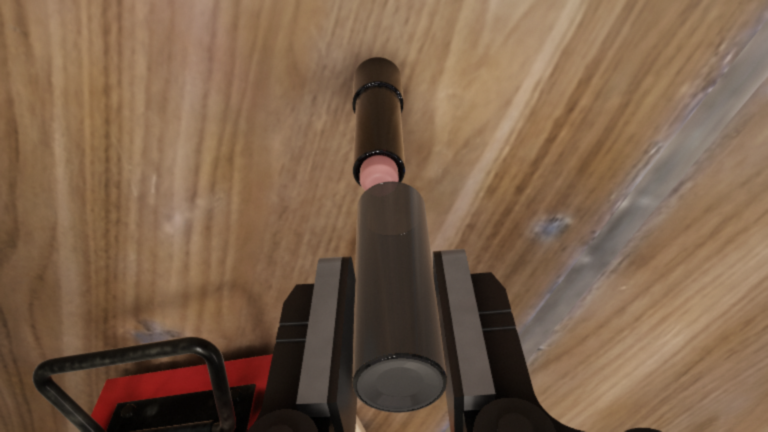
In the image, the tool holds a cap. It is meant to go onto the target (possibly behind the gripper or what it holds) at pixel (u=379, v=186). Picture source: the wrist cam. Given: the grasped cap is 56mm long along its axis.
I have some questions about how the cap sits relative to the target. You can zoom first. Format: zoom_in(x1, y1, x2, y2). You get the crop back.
zoom_in(270, 140, 460, 330)
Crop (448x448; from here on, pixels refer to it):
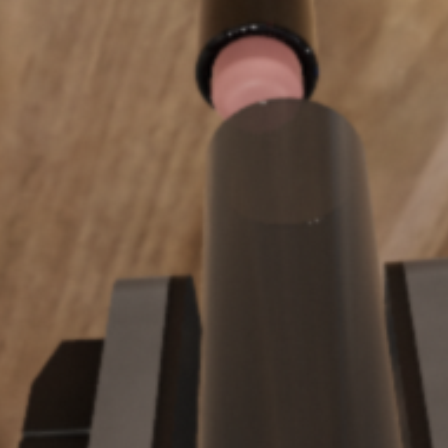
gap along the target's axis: 13.5 mm
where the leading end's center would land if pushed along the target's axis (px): (282, 93)
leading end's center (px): (285, 164)
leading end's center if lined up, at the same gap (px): (258, 179)
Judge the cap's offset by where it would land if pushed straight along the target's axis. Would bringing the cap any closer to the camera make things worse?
Yes
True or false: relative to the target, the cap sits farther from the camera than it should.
False
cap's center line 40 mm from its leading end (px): (298, 426)
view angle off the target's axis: 38 degrees
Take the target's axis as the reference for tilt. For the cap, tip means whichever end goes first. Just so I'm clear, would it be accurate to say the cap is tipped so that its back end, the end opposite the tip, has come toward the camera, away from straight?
Yes
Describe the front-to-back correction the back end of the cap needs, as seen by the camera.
Leaning away from the camera
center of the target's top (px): (257, 108)
